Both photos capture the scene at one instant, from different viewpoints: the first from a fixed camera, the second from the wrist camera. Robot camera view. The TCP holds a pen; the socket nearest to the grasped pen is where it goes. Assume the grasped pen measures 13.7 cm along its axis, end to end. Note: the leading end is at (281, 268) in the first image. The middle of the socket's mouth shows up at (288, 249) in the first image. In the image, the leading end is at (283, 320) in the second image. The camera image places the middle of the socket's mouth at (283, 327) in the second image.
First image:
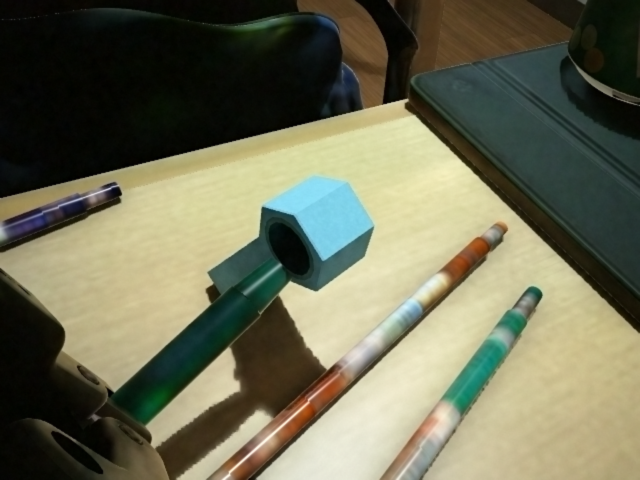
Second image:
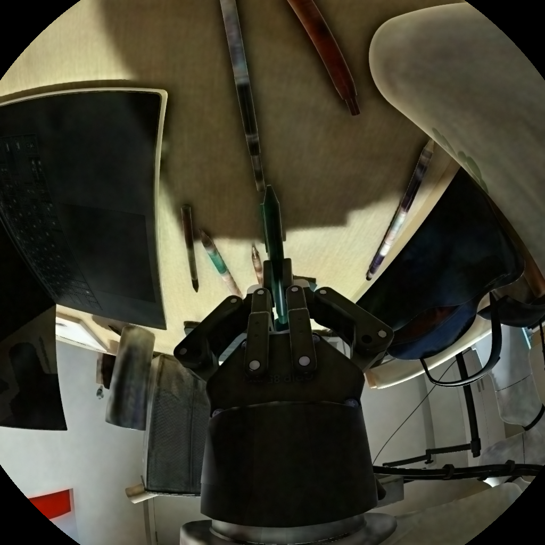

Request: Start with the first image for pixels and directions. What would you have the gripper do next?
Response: Swing the pen's rear end 9 degrees toward the top of the picture and 15 degrees nearer to the camera, pivoting on its leading end. Shift the pen 3.3 mm toward the top of the picture and 5.2 mm nearer to the camera. Then guide it straight in.
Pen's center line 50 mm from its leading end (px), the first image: (143, 396)
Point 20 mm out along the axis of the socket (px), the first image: (232, 285)
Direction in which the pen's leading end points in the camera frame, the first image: [0.70, -0.65, 0.29]
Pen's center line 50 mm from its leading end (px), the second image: (279, 283)
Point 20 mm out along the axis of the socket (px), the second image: (283, 318)
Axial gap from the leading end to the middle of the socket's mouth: 2.6 mm
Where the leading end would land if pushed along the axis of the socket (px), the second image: (283, 321)
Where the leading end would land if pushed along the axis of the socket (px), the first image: (287, 263)
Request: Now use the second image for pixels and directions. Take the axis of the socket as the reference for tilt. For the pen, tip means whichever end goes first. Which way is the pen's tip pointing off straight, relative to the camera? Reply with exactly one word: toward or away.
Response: toward
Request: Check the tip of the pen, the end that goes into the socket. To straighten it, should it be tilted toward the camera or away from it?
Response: Away from it
